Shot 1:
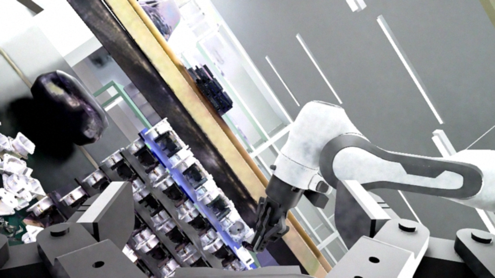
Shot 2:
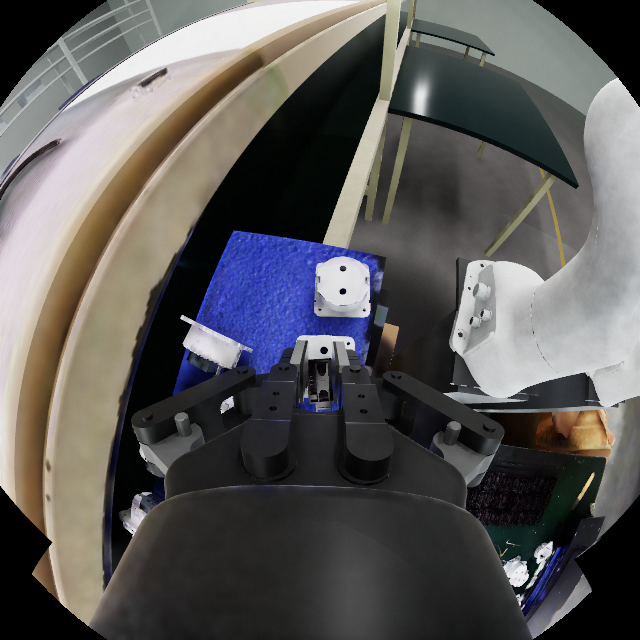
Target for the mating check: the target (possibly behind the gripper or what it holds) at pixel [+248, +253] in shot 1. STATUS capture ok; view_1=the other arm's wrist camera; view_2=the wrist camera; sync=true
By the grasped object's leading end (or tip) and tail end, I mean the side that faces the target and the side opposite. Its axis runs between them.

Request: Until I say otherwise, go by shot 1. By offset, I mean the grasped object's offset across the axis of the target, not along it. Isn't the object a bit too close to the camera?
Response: Yes

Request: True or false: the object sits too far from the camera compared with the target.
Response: False

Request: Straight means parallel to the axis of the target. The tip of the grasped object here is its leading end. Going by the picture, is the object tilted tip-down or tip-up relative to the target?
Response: tip-down

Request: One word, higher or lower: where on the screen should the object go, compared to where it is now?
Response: lower

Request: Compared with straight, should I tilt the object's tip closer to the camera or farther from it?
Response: Closer to the camera.

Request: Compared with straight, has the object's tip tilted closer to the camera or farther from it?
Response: Farther from the camera.

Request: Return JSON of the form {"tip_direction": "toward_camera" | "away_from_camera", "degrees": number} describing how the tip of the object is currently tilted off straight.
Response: {"tip_direction": "away_from_camera", "degrees": 14}
